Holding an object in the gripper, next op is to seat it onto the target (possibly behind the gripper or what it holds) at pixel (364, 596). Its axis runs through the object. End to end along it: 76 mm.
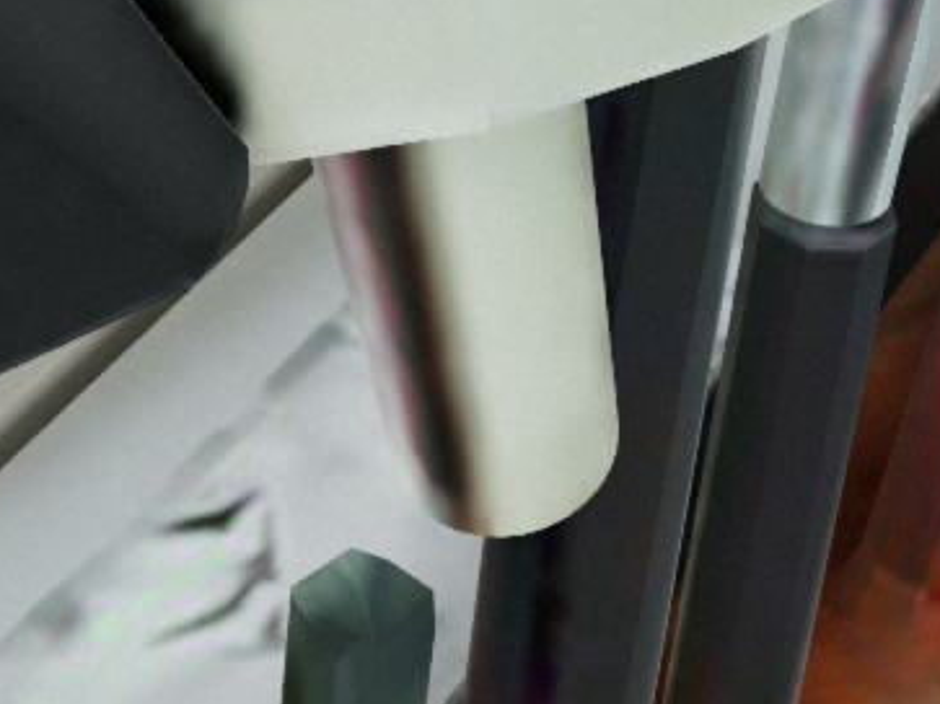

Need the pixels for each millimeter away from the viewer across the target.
12.1
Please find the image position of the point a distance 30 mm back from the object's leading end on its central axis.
[437, 76]
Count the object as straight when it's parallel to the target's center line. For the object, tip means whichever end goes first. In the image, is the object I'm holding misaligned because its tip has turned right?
Yes
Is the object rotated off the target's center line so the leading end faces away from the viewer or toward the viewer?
away
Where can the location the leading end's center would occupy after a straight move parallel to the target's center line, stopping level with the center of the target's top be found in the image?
[478, 603]
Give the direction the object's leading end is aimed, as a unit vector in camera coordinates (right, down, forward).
[0.17, 0.37, 0.91]
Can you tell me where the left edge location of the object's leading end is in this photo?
[390, 432]
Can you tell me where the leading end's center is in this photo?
[503, 435]
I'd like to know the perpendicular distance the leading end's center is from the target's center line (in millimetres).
6.6 mm
